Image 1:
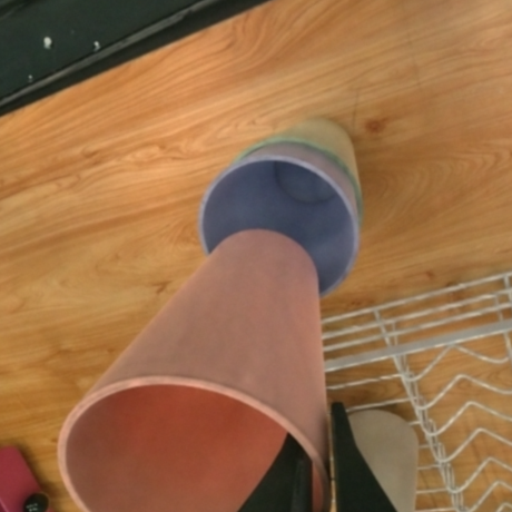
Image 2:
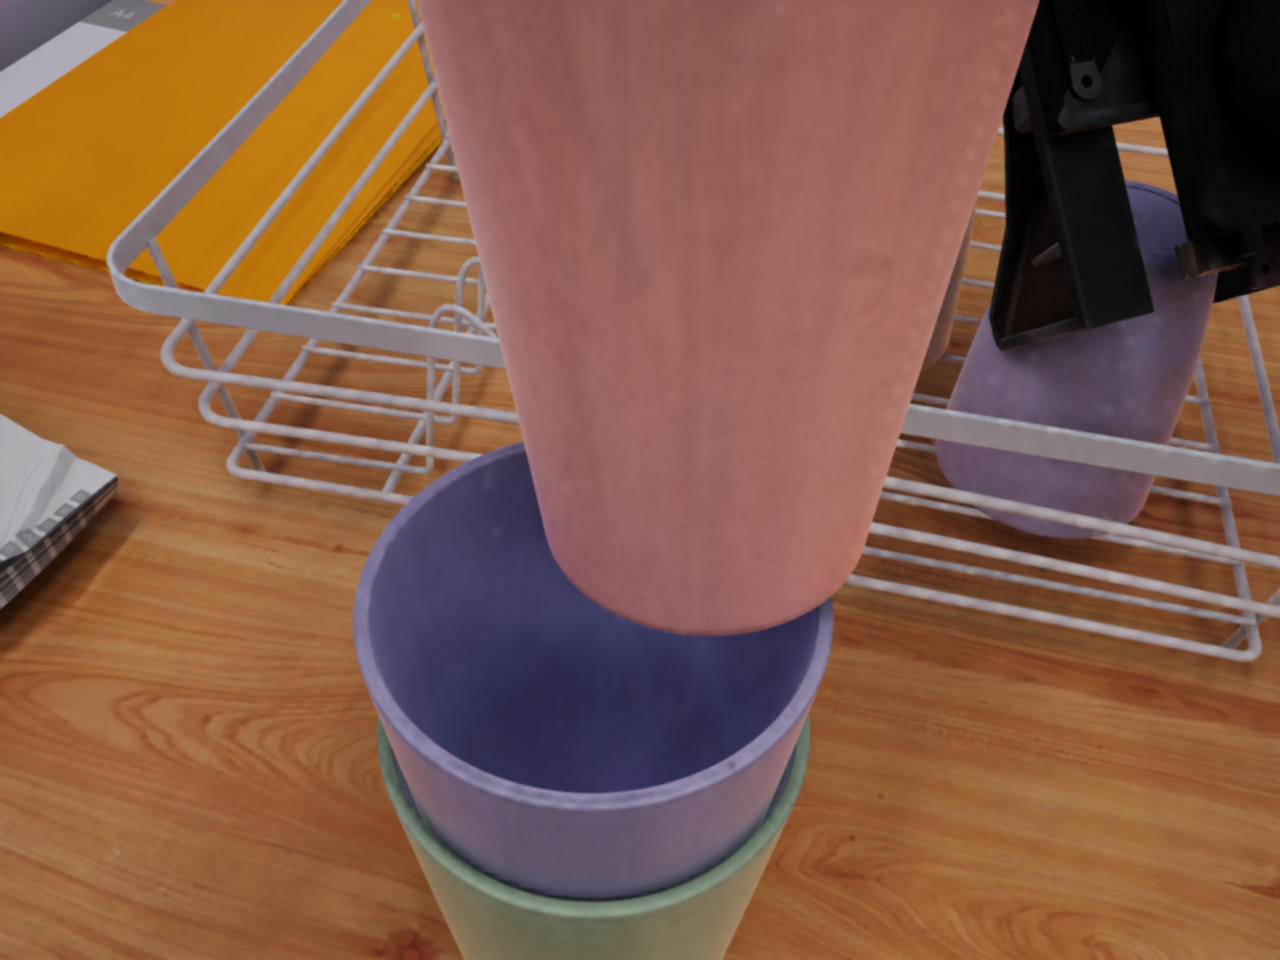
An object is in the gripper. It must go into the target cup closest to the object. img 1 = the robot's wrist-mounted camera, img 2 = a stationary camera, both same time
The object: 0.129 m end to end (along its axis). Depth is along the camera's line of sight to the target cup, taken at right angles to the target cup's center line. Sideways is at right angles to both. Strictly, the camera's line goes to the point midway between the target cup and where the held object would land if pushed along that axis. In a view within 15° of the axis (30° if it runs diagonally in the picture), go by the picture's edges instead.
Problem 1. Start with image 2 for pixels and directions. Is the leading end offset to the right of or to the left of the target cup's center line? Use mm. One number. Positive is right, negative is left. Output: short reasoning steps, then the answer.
Leading end at (704, 521), target cup at (595, 593)
Gap along the axis ≈ 2.9 mm
Pushed straight in, it lands at (703, 531)
Its miss has a component of 104.6 px right
Scale that way ≈ 5.3 px/mm
Offset = 104.6 / 5.3 = 19.7 mm
Answer: 19.7

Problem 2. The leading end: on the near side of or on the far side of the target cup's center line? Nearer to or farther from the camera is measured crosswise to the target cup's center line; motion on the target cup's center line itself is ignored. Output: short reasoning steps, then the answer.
Image 2: leading end at (704, 521), target cup at (595, 593)
Image 1: leading end at (262, 277), target cup at (276, 235)
Let g be the gap along the axis, d the offset away from image 2's camera, and s the offset to the right in image 2
s ≈ 19.7 mm
In image 2 it looks 13.8 mm out along the axis: 0.64 g + 0.77 d - 0.05 s = 13.8
In image 1 it looks 3.8 mm across the axis (right is positive): 0.85 d - 0.53 s = 3.8
Solving: g = 2.9 mm, d = 16.8 mm
Answer: Far side

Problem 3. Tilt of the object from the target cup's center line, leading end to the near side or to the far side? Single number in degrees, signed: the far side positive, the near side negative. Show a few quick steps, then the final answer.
Leading end at (704, 521)
50 mm back along its center line: (711, 300)
If it were straight, that would be at (724, 310)
The difference has a component of 10.1 px to the far side
At about 3.66 px/mm, that's 10.1 / 3.66 = 2.8 mm
Its back end leans asin(2.8 / 50) = 3° that way, so its leading end points to the near side
Answer: -3

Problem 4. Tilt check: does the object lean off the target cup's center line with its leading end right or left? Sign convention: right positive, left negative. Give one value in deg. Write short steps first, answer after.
Leading end at (704, 521)
50 mm back along its center line: (711, 300)
If it were straight, that would be at (724, 310)
The difference has a component of 12.9 px left
At about 6.12 px/mm, that's 12.9 / 6.12 = 2.1 mm
Its back end leans asin(2.1 / 50) = 2° that way, so its leading end points right
Answer: 2

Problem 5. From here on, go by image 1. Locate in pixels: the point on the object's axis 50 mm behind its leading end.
(244, 333)

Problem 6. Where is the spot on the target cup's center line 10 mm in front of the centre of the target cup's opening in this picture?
(272, 243)

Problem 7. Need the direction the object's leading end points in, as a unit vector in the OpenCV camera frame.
[0.11, -0.42, 0.90]

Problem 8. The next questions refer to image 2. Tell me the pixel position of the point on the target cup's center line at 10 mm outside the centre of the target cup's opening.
(595, 557)

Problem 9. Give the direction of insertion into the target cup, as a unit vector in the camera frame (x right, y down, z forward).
[-0.03, 0.71, 0.70]

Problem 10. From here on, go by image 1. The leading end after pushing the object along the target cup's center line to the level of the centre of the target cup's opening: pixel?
(263, 275)

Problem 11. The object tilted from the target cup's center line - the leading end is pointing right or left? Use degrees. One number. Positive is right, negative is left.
-4
